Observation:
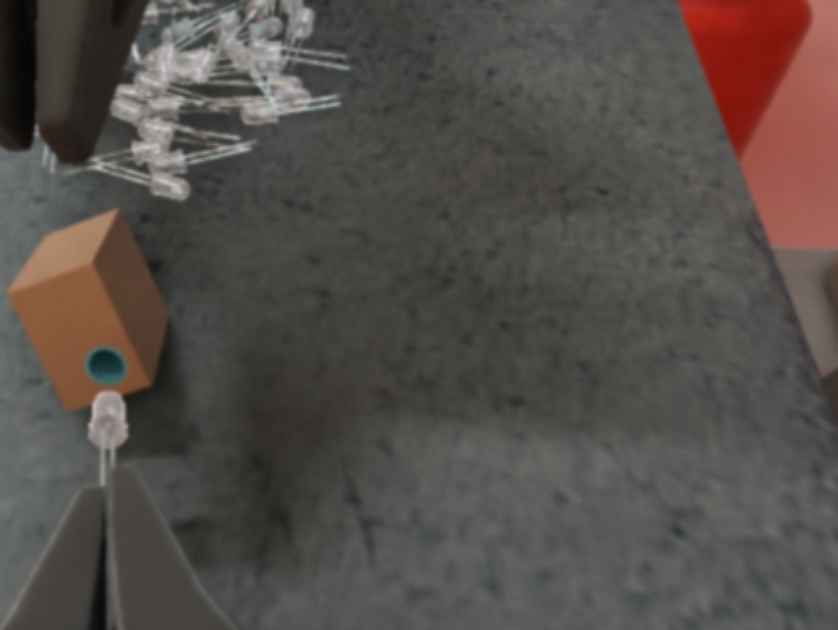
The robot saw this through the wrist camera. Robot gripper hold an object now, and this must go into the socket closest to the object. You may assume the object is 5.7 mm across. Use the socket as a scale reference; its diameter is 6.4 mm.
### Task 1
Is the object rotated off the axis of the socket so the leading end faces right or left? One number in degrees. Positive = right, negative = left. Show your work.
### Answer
Leading end at [109, 398]
20 mm back along its center line: [105, 486]
If it were straight, that would be at [81, 483]
The difference has a component of 24.2 px right
At about 7.63 px/mm, that's 24.2 / 7.63 = 3.2 mm
Its tail end leans asin(3.2 / 20) = 9° that way, so its leading end points left
Answer: -9

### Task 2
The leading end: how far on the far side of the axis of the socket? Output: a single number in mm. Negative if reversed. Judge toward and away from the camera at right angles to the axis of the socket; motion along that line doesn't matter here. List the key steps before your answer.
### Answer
Leading end at [109, 398], socket at [106, 366]
Gap along the axis ≈ 14.5 mm
Pushed straight in, it lands at [124, 351]
Its miss has a component of 20.2 px towards the camera
Scale that way ≈ 5.05 px/mm
Offset = 20.2 / 5.05 = 4.0 mm
Answer: -4.0
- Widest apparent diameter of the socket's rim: 36 px
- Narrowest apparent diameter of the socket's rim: 31 px
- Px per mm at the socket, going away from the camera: 5.0
